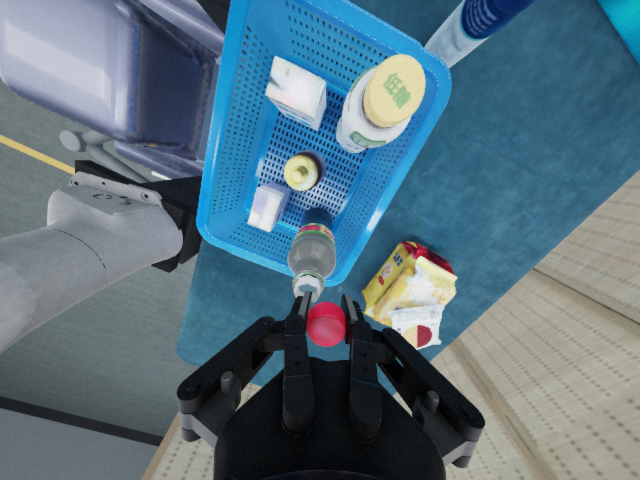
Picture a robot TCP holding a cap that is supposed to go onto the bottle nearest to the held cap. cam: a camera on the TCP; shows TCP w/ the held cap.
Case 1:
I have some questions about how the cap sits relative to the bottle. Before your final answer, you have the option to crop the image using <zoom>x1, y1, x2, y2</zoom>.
<zoom>270, 260, 390, 380</zoom>
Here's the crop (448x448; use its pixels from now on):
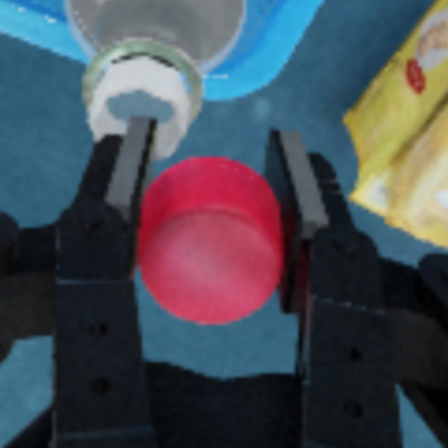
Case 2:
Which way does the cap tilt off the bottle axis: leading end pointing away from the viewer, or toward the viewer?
Away
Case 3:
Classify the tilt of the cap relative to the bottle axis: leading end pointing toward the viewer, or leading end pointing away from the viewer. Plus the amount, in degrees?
9° away
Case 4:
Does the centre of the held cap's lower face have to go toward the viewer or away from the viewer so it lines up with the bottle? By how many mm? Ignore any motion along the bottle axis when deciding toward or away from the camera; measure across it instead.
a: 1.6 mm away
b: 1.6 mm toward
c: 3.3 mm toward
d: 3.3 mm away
c
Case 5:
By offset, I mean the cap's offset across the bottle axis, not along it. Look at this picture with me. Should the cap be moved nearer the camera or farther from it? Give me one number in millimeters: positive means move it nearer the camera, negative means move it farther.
+3.3 mm
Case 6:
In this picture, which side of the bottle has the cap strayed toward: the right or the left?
It has strayed toward the right.
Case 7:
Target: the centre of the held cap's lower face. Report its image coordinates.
(210, 217)
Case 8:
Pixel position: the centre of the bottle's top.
(137, 125)
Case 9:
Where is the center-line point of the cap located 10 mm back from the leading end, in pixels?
(210, 248)
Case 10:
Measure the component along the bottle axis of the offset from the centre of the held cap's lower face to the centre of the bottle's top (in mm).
25.0
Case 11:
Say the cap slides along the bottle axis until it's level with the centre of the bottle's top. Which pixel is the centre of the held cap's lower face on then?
(210, 141)
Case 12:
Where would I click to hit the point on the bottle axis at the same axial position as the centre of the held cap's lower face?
(126, 199)
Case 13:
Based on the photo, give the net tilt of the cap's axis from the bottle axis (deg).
9
